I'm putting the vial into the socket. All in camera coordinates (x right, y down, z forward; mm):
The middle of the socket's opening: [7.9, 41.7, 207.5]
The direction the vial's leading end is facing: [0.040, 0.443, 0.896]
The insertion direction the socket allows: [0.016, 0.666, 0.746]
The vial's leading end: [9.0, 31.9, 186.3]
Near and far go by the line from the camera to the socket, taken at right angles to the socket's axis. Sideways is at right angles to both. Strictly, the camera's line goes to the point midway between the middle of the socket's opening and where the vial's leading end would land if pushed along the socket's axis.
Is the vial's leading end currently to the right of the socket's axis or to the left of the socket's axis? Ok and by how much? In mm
right, 1.9 mm
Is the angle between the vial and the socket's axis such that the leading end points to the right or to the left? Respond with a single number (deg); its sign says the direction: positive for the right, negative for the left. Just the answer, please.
1
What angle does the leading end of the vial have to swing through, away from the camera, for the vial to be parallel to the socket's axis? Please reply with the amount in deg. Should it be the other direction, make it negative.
-16
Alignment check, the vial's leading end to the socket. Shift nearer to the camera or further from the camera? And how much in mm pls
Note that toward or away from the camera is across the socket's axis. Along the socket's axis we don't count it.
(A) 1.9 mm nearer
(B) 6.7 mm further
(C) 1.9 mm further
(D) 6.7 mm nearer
B
